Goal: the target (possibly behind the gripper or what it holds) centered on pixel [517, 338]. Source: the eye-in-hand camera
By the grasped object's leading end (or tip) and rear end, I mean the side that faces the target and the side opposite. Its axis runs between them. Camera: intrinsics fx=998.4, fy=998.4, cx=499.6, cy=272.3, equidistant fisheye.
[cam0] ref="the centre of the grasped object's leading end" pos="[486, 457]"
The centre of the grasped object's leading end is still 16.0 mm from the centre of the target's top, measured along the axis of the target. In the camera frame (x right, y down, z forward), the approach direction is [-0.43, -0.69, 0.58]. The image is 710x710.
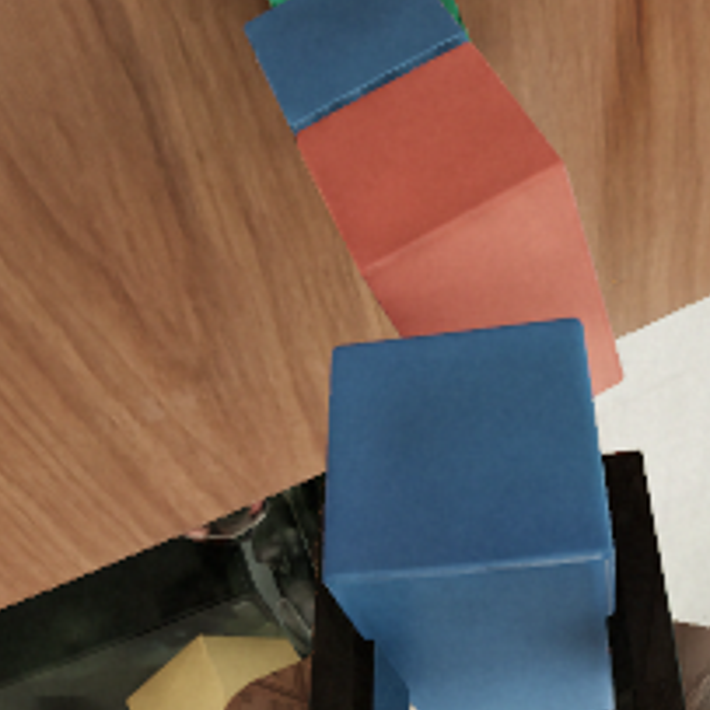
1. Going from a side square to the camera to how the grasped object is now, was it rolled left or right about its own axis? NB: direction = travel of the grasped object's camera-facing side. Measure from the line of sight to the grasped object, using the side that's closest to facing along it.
left
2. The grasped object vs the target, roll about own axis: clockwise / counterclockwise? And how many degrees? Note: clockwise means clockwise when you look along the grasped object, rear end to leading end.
clockwise, 8 deg
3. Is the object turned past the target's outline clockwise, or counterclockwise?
clockwise
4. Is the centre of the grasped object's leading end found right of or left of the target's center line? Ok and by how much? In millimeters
left, 12.2 mm
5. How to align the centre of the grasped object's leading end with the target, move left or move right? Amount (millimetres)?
right, 12.2 mm
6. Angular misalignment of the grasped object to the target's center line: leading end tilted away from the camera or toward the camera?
away
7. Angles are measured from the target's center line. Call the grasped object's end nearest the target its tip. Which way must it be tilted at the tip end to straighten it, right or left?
left
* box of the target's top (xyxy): [358, 161, 629, 464]
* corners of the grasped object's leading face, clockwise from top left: [328, 341], [581, 311], [597, 537], [421, 556]
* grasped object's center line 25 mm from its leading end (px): [498, 630]
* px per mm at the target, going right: 6.8
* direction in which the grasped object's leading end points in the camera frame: [-0.07, -0.76, 0.65]
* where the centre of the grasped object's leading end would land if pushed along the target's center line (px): [439, 370]
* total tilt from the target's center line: 22 deg
